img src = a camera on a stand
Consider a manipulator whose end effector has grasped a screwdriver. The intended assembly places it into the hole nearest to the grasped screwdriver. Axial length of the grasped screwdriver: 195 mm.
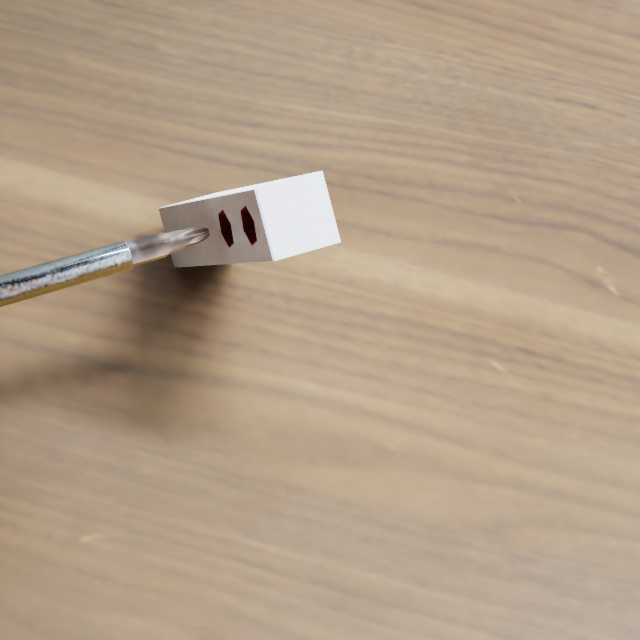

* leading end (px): (208, 231)
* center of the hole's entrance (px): (226, 228)
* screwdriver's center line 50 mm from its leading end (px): (40, 279)
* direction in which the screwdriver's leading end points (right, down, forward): [0.90, -0.28, 0.34]
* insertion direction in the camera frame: [0.91, -0.27, 0.32]
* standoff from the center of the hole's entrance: 3.7 mm
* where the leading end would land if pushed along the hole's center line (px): (220, 228)

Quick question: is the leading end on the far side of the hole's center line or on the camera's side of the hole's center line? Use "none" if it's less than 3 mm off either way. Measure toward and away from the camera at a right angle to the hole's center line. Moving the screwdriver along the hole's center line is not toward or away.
far side

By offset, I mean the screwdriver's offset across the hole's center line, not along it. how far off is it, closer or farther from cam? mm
farther, 5.4 mm
